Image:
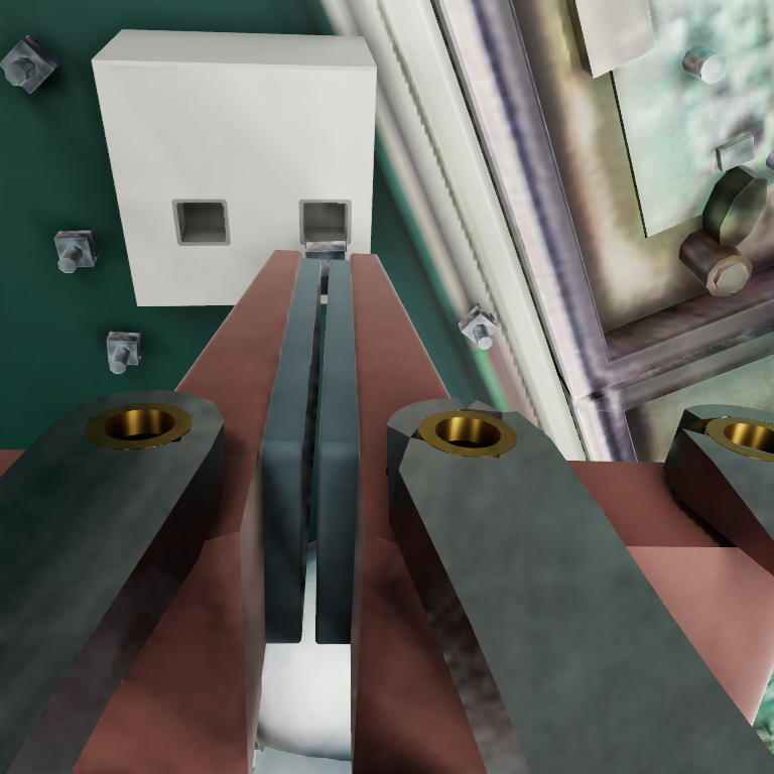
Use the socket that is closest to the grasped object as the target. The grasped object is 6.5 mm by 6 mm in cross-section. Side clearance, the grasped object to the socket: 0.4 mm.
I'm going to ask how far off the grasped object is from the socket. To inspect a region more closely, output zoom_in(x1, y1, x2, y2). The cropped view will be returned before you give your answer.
zoom_in(230, 200, 360, 330)
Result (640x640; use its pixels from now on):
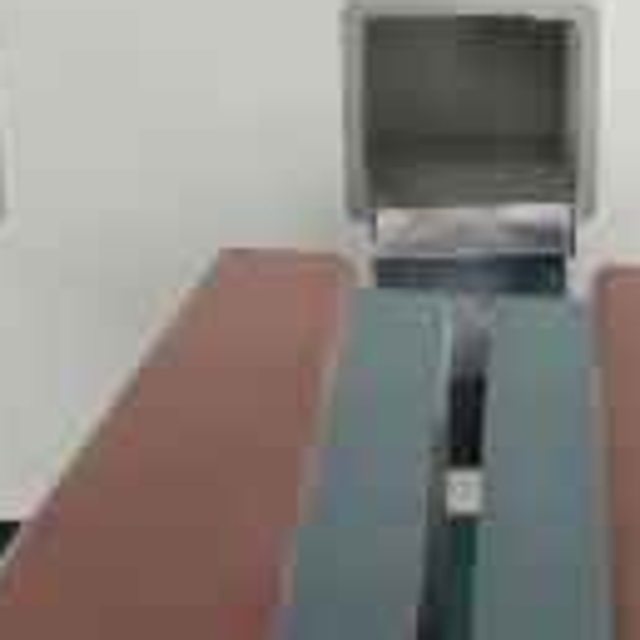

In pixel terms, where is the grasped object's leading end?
(483, 272)

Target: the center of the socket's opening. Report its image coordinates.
(471, 114)

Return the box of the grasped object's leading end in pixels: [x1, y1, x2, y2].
[376, 193, 586, 348]

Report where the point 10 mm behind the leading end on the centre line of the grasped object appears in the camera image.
(467, 415)

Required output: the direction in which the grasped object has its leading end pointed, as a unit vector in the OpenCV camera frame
[-0.02, -0.59, 0.81]

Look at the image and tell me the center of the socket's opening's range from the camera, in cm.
12.2 cm

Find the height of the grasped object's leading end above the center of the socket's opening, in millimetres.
8 mm

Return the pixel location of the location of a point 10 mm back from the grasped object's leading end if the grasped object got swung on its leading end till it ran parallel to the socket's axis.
(498, 417)

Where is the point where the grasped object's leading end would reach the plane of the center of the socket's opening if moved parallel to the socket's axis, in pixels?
(473, 175)

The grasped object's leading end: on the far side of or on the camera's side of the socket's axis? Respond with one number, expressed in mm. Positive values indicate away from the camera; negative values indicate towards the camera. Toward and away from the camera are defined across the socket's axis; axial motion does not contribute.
2

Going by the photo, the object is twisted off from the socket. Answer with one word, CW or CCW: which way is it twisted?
CCW

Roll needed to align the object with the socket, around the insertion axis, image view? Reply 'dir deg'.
cw 4

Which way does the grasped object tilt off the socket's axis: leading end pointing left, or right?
Right
